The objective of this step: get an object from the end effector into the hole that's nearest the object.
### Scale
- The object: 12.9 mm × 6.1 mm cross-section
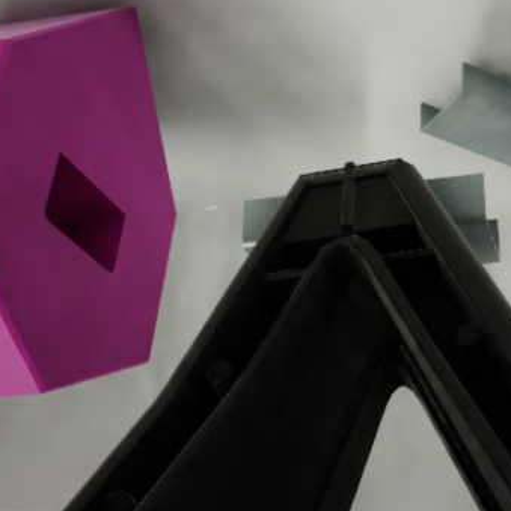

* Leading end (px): (261, 245)
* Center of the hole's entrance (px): (87, 215)
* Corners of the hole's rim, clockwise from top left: (59, 151), (125, 215), (112, 275), (43, 216)
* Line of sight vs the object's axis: 71°
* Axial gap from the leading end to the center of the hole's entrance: 0.025 m
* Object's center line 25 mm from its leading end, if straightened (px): (458, 228)
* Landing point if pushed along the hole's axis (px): (81, 261)
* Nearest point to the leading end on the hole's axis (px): (264, 198)
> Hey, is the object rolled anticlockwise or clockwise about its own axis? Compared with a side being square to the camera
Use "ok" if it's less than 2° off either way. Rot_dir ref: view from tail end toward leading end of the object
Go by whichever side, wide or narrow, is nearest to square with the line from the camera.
Clockwise
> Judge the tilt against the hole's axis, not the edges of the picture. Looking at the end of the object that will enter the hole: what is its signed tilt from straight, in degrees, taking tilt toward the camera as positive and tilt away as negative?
5°
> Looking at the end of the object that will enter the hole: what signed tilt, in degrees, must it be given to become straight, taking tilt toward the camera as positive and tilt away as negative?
-5°
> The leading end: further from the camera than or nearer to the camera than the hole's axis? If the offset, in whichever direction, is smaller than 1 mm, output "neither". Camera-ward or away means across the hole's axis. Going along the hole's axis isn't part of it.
Nearer
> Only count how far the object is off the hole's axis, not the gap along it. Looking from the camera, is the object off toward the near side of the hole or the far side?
Near side
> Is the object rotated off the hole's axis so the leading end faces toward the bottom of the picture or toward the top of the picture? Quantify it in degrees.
Down, 1°
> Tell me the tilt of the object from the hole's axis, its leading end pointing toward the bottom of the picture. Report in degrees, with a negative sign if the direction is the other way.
1
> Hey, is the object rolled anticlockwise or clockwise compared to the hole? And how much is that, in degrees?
Anticlockwise, 5°
